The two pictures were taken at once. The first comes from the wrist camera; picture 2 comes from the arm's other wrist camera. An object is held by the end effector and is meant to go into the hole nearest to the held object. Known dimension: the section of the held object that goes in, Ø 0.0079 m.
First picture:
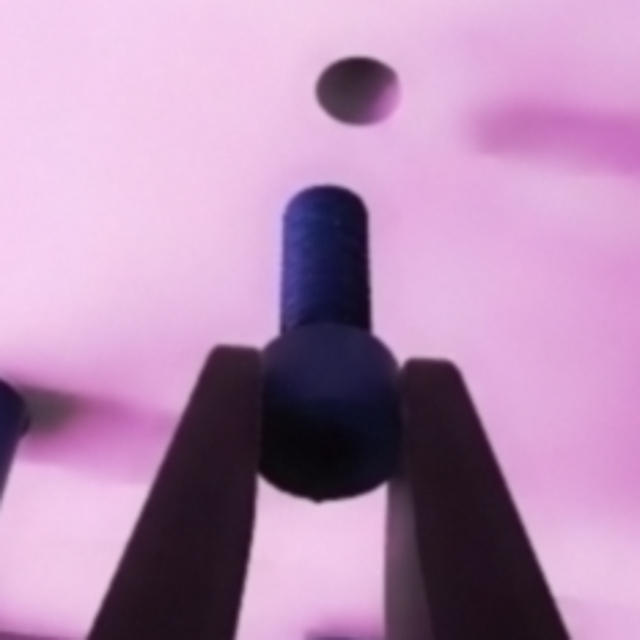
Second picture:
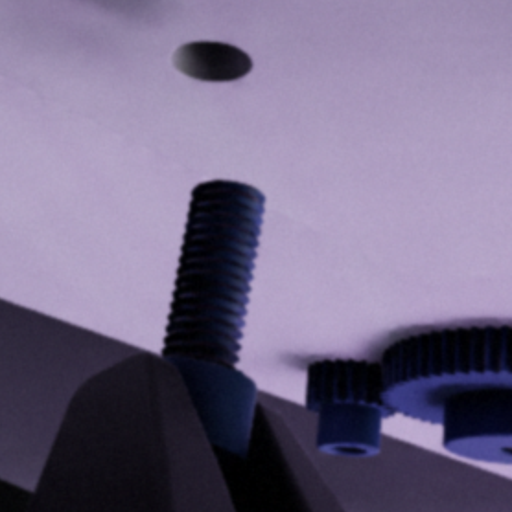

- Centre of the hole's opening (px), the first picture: (359, 92)
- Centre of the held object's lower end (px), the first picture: (325, 212)
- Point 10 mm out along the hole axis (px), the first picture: (355, 157)
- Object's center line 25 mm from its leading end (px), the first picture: (326, 423)
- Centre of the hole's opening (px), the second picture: (210, 62)
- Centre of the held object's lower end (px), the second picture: (229, 195)
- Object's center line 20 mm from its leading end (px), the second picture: (196, 375)
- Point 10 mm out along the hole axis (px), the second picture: (201, 145)
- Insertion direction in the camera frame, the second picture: [0.12, -0.95, 0.30]
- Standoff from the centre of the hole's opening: 15.5 mm
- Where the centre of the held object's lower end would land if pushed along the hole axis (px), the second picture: (241, 64)
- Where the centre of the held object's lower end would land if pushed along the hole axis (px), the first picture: (335, 108)
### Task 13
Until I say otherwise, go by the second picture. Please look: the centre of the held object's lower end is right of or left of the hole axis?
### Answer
Right
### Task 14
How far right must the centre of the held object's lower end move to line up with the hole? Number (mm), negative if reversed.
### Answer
-3.4
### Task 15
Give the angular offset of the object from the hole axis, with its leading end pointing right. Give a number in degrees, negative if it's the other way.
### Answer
4
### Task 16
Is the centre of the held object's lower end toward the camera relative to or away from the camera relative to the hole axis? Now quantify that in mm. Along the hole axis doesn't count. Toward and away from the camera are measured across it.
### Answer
Toward, 0.2 mm
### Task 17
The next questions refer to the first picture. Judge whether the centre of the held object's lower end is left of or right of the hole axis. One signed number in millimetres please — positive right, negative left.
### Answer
-2.4
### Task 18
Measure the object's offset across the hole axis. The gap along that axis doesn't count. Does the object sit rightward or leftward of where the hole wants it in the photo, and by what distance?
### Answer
Leftward, 2.4 mm
